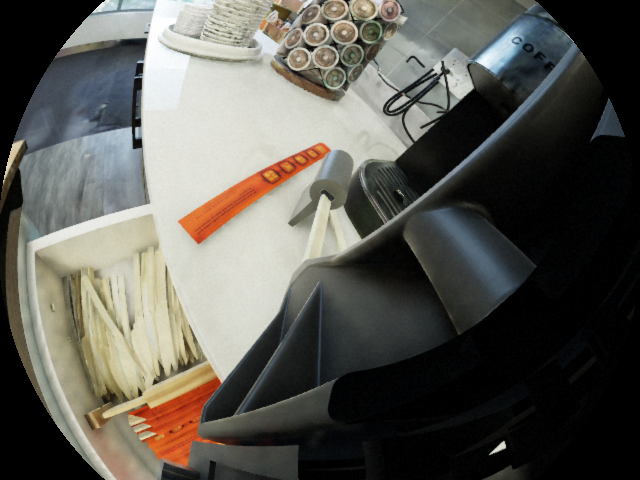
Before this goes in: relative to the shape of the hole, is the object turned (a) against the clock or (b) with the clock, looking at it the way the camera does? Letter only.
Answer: b

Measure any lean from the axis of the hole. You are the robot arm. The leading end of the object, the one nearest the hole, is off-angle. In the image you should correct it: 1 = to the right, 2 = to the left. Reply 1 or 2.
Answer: 1

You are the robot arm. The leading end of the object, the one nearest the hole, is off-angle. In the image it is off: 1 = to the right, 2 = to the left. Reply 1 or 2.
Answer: 2

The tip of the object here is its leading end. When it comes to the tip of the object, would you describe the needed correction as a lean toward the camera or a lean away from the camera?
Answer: Toward

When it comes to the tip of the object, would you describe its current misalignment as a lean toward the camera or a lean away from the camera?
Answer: Away

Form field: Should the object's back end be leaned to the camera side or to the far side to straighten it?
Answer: The back end should be leaned 5° to the far side.

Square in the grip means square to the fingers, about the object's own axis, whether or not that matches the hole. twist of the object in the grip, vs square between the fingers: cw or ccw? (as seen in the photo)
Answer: cw
